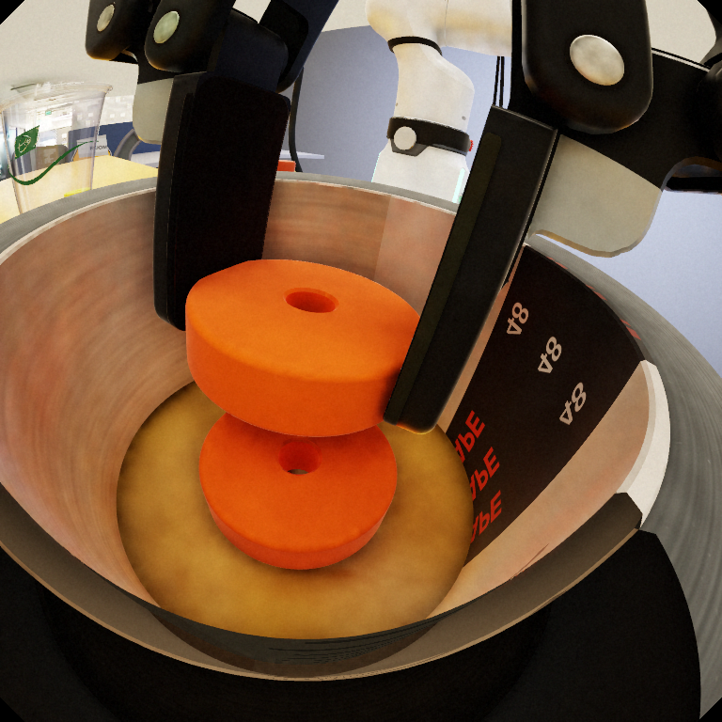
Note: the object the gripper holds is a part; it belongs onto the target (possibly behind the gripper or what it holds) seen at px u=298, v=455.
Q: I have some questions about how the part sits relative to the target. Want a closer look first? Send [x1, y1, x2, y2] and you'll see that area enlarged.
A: [50, 240, 450, 640]
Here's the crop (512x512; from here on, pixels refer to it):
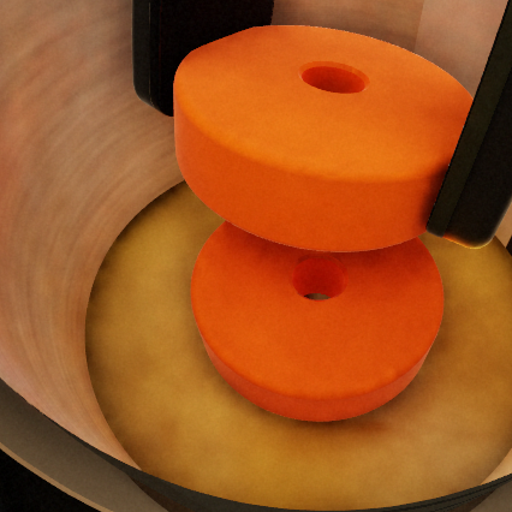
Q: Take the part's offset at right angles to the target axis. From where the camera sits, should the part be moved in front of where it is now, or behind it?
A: in front
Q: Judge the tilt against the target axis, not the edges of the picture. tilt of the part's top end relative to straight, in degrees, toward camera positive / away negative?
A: -2°
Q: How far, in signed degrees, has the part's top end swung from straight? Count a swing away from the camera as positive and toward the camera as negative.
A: +2°
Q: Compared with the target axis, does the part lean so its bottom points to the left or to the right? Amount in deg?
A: 4 degrees left
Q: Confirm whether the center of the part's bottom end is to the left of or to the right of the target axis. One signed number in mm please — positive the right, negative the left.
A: -1
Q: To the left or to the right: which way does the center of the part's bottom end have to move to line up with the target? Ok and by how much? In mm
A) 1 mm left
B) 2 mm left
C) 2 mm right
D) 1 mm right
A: D
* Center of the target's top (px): (318, 276)
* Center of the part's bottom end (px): (321, 148)
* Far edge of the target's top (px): (323, 189)
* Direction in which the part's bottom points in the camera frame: [-0.24, 0.81, 0.53]
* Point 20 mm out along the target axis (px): (326, 162)
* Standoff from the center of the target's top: 16 mm
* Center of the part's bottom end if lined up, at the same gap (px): (324, 187)
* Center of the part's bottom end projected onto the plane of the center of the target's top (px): (315, 236)
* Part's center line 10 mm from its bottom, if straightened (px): (327, 76)
